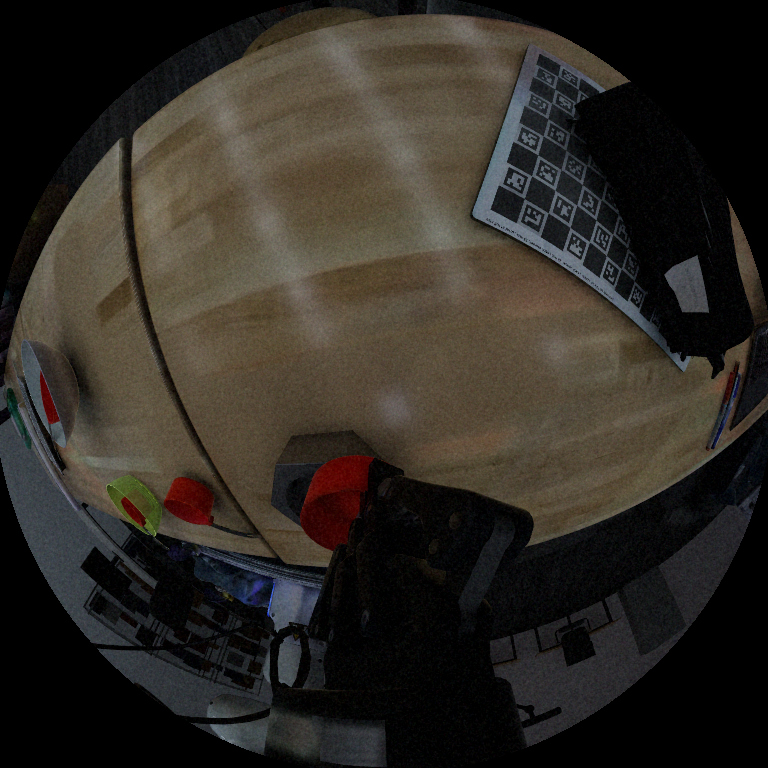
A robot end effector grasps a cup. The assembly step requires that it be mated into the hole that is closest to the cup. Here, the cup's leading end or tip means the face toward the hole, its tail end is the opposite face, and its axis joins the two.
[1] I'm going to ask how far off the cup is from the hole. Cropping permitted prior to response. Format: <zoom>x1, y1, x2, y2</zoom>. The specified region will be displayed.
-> <zoom>260, 310, 540, 590</zoom>
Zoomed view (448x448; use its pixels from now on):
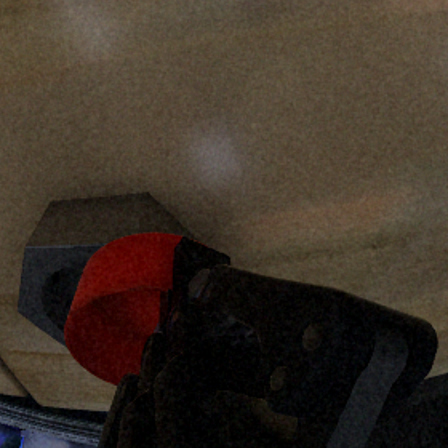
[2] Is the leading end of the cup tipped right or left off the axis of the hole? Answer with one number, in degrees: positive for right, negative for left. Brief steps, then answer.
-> Leading end at (158,288)
20 mm back along its center line: (156,321)
If it were straight, that would be at (153,322)
The difference has a component of 3.4 px right
At about 2.37 px/mm, that's 3.4 / 2.37 = 1.4 mm
Its tail end leans asin(1.4 / 20) = 4° that way, so its leading end points left
So: -4
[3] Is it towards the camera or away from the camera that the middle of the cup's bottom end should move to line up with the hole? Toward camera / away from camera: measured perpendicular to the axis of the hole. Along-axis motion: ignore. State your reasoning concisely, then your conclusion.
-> Leading end at (158,288), hole at (107,314)
Gap along the axis ≈ 4.2 mm
Pushed straight in, it lands at (160,282)
Its miss has a component of 43.5 px towards the camera
Scale that way ≈ 1.28 px/mm
Offset = 43.5 / 1.28 = 34.0 mm
So: away
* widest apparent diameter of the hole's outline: 140 px
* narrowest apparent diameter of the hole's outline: 83 px
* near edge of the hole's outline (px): (115,268)
